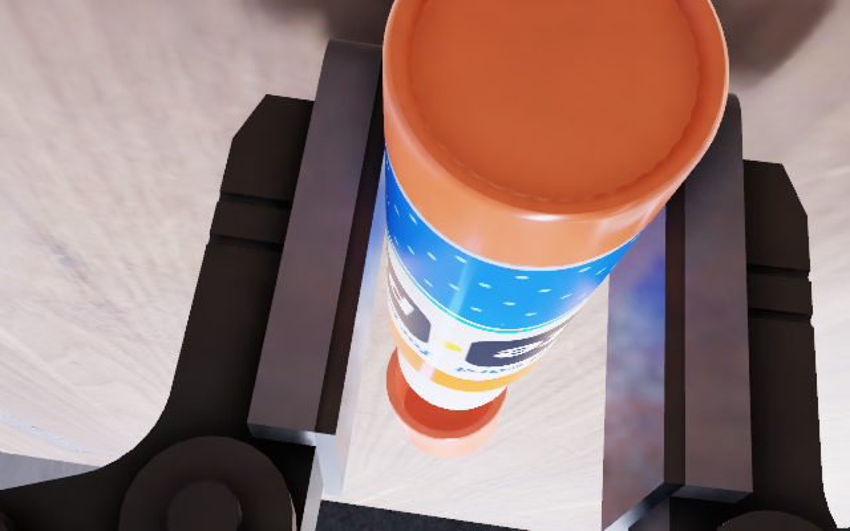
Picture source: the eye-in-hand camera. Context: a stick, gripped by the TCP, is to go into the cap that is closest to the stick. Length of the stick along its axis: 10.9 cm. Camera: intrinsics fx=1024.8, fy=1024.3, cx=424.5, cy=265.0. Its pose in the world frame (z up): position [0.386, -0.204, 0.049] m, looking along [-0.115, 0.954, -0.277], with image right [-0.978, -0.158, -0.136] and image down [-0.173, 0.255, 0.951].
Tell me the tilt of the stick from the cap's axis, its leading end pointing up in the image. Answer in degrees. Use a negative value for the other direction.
1

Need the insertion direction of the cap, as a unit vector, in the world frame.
[-0.19, 0.98, 0.00]

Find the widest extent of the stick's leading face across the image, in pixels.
121 px

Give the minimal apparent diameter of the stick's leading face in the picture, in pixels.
118 px

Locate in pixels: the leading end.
(458, 349)

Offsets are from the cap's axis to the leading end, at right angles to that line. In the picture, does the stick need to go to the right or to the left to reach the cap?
It needs to go to the left.

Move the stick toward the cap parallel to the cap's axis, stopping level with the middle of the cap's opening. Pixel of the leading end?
(458, 385)

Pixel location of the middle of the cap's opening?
(446, 379)

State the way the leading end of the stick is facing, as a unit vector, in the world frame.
[-0.13, 0.99, -0.01]

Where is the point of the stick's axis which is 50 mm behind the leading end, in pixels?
(483, 274)

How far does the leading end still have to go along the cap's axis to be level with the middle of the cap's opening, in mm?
Unclear from nearly end-on: roughly 18 to 40 mm. A side view would help.

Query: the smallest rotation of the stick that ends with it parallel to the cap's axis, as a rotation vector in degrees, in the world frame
[1, 0, 4]

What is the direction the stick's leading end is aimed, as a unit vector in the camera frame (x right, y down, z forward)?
[-0.03, 0.26, 0.96]

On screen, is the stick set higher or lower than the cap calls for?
lower

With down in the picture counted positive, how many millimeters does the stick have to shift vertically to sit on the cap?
-1.4 mm
